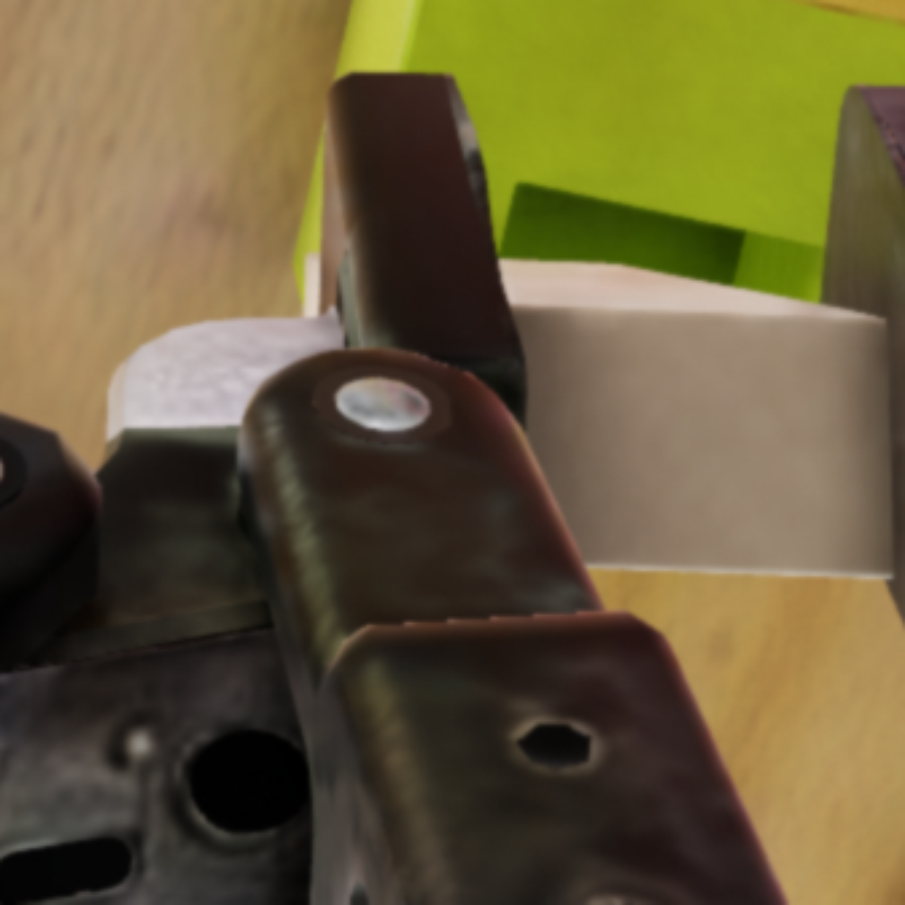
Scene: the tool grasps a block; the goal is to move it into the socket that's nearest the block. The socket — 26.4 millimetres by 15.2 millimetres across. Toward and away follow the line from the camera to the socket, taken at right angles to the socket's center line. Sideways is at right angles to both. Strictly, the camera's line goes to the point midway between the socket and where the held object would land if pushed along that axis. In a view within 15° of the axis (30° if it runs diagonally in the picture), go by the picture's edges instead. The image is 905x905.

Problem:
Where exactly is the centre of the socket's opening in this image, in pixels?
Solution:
(654, 306)
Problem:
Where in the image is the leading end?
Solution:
(460, 345)
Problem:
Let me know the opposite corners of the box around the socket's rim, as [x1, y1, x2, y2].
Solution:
[472, 180, 837, 432]
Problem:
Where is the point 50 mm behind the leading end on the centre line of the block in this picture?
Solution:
(585, 401)
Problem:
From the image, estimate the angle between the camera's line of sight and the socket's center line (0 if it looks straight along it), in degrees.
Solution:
17°
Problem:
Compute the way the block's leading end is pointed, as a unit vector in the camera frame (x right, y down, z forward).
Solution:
[-0.04, 0.09, 0.99]
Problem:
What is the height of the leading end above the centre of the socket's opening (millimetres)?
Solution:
5.8 mm
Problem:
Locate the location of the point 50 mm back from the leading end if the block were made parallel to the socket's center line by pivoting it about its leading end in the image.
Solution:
(553, 557)
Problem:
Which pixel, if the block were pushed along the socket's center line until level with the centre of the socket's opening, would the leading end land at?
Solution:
(451, 326)
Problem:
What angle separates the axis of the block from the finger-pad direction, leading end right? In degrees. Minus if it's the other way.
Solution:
-2
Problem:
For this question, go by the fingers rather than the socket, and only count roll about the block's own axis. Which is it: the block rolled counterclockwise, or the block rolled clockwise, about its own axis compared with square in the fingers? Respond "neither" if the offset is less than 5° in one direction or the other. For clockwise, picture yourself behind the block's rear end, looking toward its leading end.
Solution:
neither
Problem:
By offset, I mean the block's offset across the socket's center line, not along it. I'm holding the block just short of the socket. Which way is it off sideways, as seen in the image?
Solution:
Left.
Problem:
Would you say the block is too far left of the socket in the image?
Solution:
Yes
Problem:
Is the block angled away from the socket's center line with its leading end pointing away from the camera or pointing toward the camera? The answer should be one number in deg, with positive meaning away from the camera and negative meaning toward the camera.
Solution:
+8
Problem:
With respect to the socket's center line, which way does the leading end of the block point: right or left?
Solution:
Left
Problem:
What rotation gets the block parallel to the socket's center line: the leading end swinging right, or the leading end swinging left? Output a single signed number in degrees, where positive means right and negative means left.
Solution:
+7
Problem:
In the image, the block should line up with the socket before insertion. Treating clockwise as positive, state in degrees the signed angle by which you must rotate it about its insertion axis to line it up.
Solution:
+10°
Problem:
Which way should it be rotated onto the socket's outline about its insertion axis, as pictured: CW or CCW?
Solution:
CW
